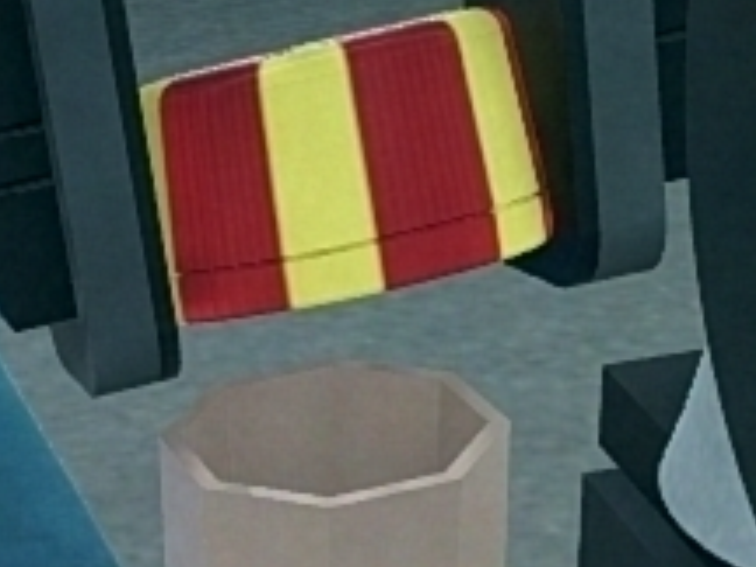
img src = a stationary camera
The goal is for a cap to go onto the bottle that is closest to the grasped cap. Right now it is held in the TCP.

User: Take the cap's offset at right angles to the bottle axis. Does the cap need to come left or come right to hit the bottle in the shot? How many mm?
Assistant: Left, 1.1 mm

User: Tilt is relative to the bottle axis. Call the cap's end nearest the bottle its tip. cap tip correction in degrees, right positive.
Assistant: -8.4

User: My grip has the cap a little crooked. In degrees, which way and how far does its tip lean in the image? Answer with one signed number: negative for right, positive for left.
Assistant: -8.4°

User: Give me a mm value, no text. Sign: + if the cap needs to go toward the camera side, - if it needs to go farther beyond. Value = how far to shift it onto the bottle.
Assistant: 10.7

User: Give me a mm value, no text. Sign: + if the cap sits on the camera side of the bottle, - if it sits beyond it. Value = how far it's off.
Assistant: -10.7

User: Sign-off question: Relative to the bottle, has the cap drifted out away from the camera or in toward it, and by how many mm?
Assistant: Out away from the camera, 10.7 mm

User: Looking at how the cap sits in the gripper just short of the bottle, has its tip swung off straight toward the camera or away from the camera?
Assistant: Its tip has swung 16.5° toward the camera.

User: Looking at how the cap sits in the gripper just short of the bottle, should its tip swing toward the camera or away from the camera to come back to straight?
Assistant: Its tip should swing 16.5° away from the camera.
